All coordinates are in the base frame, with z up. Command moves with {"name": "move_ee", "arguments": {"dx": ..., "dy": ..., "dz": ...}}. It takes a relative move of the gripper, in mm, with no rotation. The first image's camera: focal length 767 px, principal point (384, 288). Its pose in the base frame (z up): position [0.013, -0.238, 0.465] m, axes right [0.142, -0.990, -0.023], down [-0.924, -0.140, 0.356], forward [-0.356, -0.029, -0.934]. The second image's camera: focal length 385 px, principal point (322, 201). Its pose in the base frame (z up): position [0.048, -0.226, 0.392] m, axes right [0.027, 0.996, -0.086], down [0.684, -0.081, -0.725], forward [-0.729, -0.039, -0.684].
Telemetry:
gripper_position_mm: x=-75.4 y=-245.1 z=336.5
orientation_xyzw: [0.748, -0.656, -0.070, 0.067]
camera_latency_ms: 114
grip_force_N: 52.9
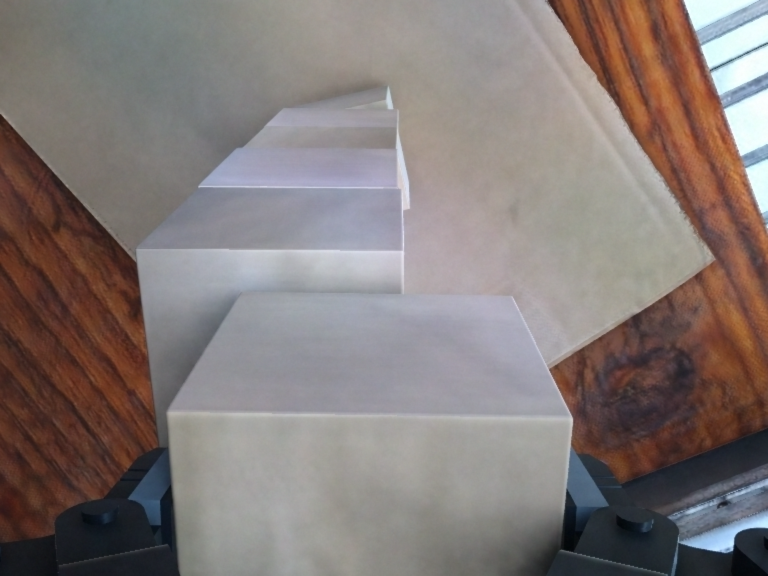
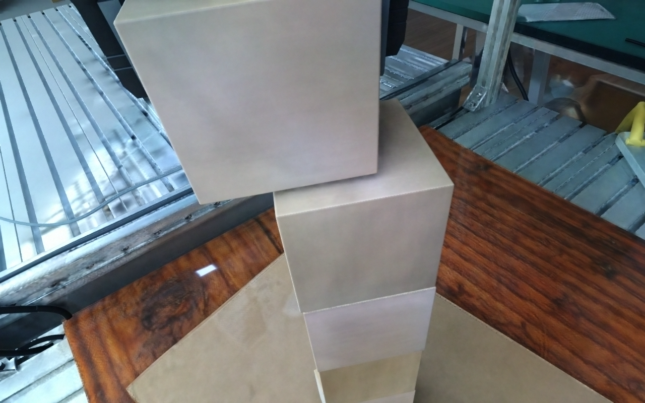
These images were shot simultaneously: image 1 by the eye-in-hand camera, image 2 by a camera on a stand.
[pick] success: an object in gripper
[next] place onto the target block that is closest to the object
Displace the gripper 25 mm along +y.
{"name": "move_ee", "arguments": {"dx": 0.0, "dy": 25.0, "dz": 0.0}}
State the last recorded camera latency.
114 ms
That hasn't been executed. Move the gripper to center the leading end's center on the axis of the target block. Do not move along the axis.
{"name": "move_ee", "arguments": {"dx": 5.6, "dy": 24.3, "dz": 0.0}}
